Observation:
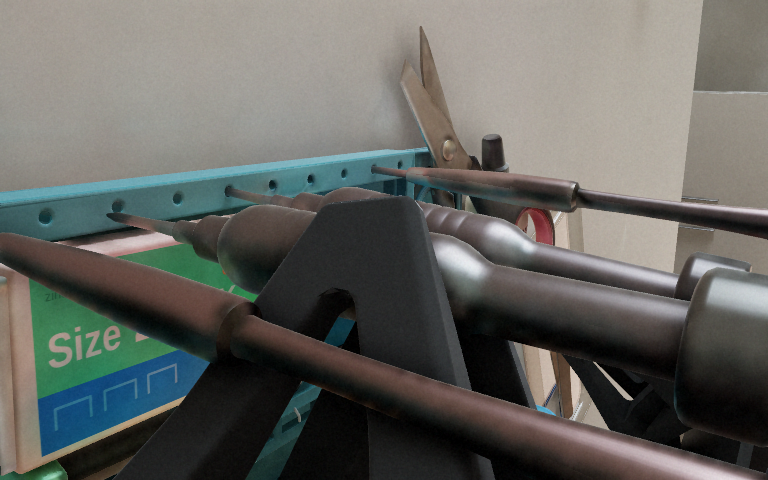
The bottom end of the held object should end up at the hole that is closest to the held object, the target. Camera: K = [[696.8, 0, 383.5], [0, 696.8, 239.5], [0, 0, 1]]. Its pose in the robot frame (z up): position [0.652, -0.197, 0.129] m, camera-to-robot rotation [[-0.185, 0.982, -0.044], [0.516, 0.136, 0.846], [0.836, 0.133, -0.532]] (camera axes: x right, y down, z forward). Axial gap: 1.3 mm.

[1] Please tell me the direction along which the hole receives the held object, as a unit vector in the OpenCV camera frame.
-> [-0.84, -0.13, 0.53]

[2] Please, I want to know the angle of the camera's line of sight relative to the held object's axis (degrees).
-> 36°

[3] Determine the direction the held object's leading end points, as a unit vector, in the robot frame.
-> [-0.02, 0.00, -1.00]

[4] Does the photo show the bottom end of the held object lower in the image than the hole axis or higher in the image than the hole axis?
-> lower

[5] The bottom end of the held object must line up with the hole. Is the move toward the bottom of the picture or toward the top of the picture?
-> up

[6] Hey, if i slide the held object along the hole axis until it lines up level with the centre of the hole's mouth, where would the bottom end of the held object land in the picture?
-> [103, 214]

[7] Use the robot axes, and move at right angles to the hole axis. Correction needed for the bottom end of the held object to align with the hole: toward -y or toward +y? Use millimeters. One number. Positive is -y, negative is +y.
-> -3.0

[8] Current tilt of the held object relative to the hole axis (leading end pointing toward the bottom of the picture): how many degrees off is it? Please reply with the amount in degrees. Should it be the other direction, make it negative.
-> -1

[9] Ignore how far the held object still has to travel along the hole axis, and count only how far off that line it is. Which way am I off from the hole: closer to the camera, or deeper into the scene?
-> Closer to the camera.

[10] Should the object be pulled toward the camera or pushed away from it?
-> pushed

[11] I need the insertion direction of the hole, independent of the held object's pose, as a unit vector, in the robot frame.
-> [0.00, 0.00, -1.00]

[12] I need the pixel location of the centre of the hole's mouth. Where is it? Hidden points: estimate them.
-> [118, 207]

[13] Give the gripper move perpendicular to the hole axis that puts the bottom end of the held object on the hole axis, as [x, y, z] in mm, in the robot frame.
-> [-1.9, 3.0, 0.0]
